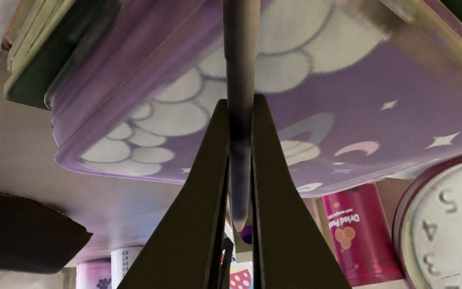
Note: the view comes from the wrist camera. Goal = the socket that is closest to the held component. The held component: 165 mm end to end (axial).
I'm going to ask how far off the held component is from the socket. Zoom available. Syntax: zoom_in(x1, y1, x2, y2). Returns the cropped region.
zoom_in(180, 170, 280, 270)
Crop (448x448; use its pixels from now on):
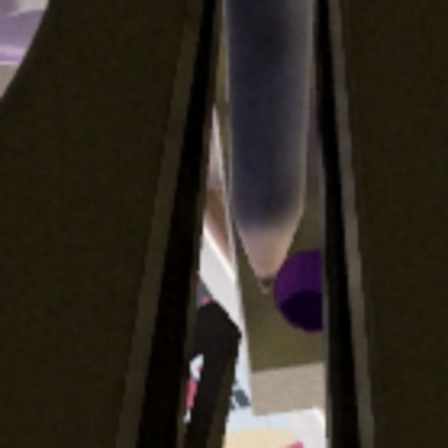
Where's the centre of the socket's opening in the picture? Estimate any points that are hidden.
[314, 290]
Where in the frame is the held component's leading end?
[266, 288]
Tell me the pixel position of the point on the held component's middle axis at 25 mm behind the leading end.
[266, 192]
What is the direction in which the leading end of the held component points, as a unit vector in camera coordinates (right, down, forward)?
[0.02, 0.56, 0.83]
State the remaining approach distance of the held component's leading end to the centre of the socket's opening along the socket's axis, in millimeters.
Can't tell exactly from nearly end-on: roughly 0 to 14 mm. A side view would help.
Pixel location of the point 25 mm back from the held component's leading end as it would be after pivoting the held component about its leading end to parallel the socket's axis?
[267, 242]
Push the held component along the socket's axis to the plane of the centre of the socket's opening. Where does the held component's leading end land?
[266, 293]
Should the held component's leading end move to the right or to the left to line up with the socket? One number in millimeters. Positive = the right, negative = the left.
+5.3
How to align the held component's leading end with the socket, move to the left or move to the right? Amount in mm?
5.3 mm right
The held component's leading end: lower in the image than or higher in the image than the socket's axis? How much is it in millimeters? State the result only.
0.3 mm lower
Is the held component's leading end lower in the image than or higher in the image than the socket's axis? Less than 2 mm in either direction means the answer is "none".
none
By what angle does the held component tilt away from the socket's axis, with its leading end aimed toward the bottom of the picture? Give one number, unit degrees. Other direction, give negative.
+11
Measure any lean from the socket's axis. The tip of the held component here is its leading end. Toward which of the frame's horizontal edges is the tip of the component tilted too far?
Toward the bottom edge
